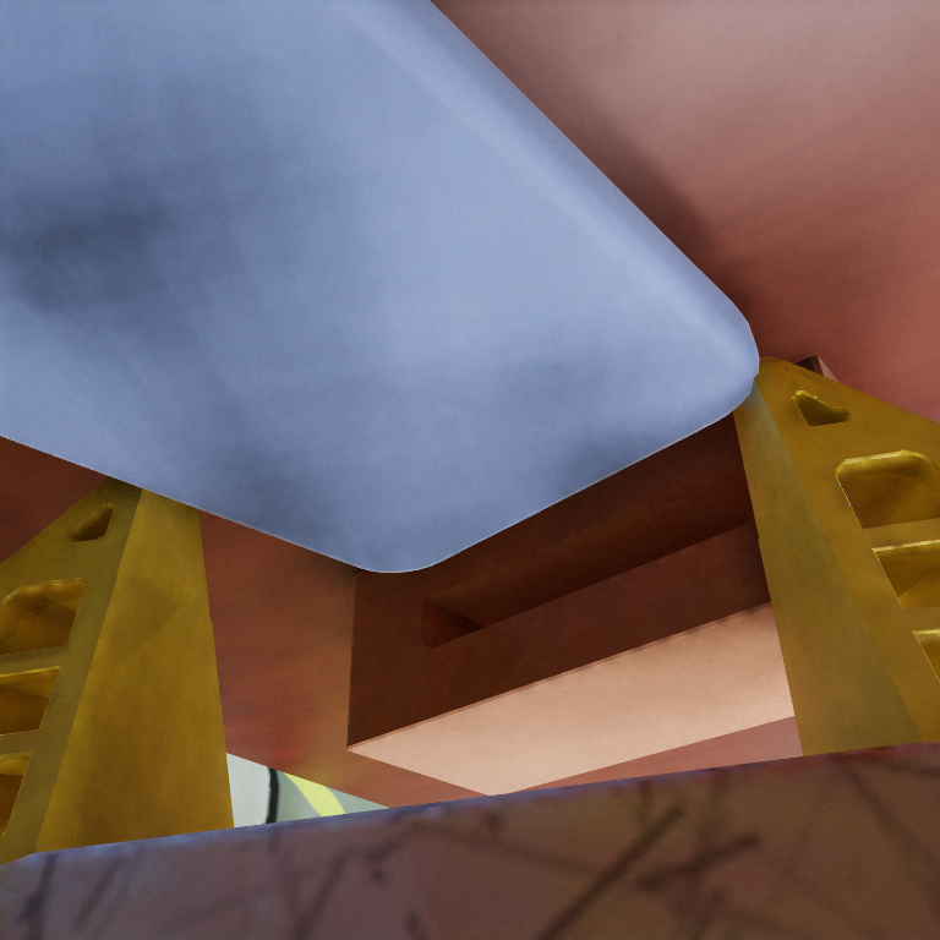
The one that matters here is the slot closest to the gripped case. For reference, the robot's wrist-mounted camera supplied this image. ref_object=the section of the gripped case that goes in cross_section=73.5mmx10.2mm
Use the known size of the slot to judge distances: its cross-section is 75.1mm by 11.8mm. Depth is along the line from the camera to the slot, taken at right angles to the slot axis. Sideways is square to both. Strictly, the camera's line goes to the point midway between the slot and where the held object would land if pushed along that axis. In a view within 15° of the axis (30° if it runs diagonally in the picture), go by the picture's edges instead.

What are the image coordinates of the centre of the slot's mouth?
(569, 564)
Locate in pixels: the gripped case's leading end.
(565, 474)
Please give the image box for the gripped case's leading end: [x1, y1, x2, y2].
[419, 354, 752, 575]
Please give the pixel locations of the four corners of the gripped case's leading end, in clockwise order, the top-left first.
(419, 525), (733, 354), (752, 410), (423, 575)
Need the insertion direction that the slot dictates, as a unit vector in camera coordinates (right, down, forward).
[0.65, 0.42, 0.63]
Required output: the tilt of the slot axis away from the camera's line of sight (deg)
42°
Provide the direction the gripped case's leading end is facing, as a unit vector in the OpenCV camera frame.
[0.65, 0.34, 0.68]
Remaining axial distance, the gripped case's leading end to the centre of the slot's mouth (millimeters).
28 mm
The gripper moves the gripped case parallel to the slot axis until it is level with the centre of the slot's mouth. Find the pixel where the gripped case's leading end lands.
(658, 542)
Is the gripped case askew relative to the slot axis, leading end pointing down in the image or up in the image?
up
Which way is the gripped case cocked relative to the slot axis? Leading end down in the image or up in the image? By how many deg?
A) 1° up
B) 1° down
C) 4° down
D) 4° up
D
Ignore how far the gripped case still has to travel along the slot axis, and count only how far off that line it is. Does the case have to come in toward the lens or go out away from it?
out
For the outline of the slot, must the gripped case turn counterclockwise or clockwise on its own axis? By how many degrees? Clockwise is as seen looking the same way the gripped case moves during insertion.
clockwise, 2°
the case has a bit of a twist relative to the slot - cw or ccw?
ccw
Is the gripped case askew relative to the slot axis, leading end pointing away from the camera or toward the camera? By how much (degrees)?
away, 3°
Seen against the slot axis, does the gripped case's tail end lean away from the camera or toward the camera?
toward
